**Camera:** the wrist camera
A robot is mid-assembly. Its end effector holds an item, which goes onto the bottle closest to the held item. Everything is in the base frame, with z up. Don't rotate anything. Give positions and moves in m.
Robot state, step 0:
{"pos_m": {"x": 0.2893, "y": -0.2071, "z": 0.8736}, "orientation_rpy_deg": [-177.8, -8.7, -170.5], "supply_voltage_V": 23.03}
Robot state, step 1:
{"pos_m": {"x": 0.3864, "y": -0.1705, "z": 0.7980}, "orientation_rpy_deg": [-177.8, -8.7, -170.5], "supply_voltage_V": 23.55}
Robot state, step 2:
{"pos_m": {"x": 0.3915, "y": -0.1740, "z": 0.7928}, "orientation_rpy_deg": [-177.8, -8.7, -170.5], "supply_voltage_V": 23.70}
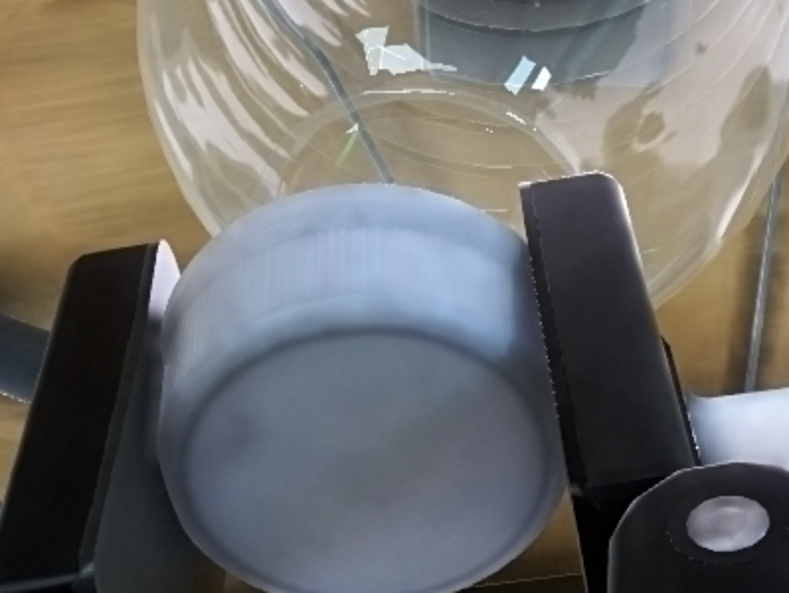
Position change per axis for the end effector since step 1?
{"x": 0.0051, "y": -0.0035, "z": -0.0052}
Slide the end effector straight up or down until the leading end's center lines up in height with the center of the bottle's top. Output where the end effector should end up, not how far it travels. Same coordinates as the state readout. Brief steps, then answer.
Now at {"x": 0.3915, "y": -0.1740, "z": 0.7928}
Move by {"x": 0.0000, "y": 0.0000, "z": -0.0124}
x: 0.3915 + 0.0000 = 0.3915
y: -0.1740 + 0.0000 = -0.1740
z: 0.7928 - 0.0124 = 0.7804
Answer: {"x": 0.3915, "y": -0.1740, "z": 0.7804}
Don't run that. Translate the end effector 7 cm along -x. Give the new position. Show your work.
Now at {"x": 0.3915, "y": -0.1740, "z": 0.7928}
Move by {"x": -0.0700, "y": 0.0000, "z": 0.0000}
x: 0.3915 - 0.0700 = 0.3215
y: -0.1740 + 0.0000 = -0.1740
z: 0.7928 + 0.0000 = 0.7928
Answer: {"x": 0.3215, "y": -0.1740, "z": 0.7928}
